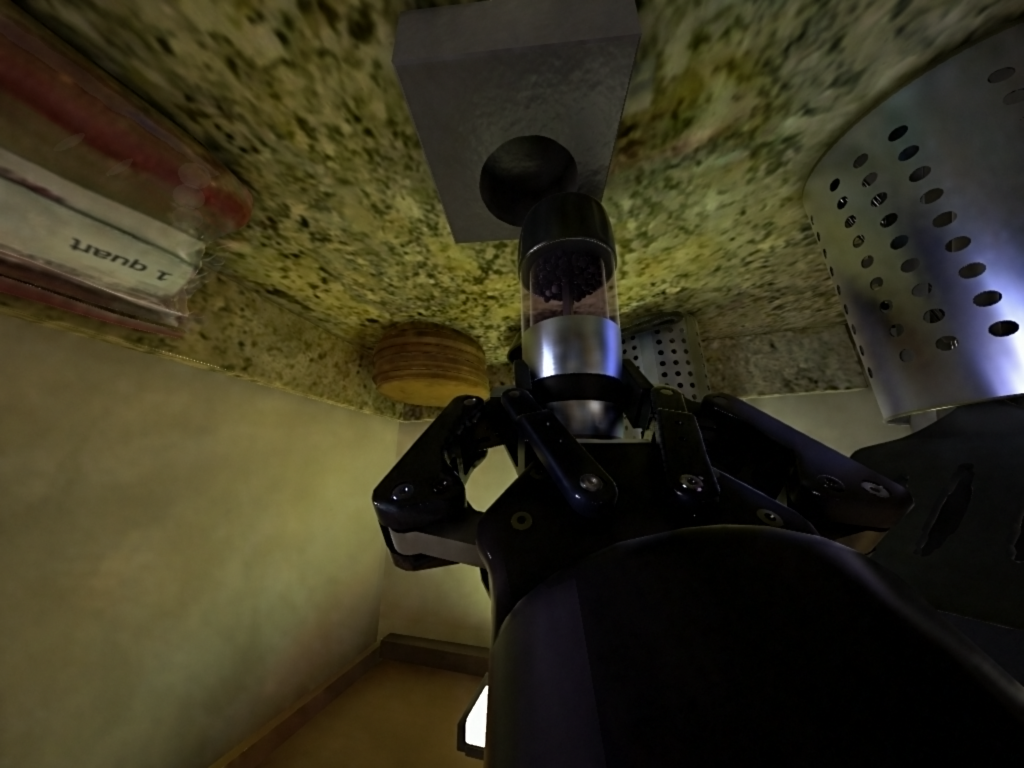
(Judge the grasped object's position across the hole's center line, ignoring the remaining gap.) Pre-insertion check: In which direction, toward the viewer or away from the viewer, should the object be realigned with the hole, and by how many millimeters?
Toward the viewer, 17.2 mm

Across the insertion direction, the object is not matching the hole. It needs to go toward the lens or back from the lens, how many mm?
Toward the lens, 17.2 mm.

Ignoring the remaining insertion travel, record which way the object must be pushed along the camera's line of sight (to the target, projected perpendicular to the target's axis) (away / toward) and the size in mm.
Toward, 17.2 mm

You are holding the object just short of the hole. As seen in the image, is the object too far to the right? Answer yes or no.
Yes

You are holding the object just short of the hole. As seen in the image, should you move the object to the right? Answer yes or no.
No
